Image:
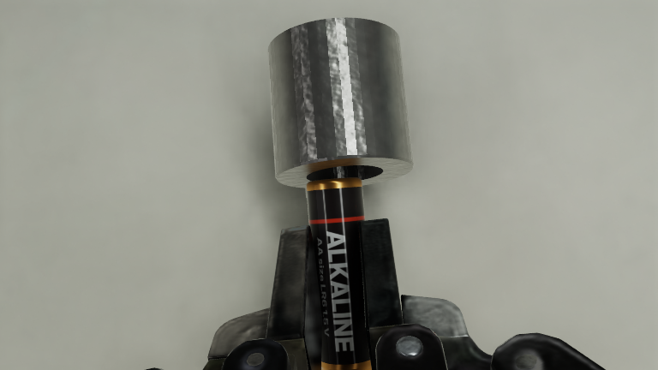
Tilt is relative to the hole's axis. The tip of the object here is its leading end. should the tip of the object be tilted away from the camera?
yes
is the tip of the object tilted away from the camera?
no
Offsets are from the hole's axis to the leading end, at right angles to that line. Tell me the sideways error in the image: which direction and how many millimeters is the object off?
Left, 2.9 mm
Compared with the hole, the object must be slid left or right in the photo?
Right
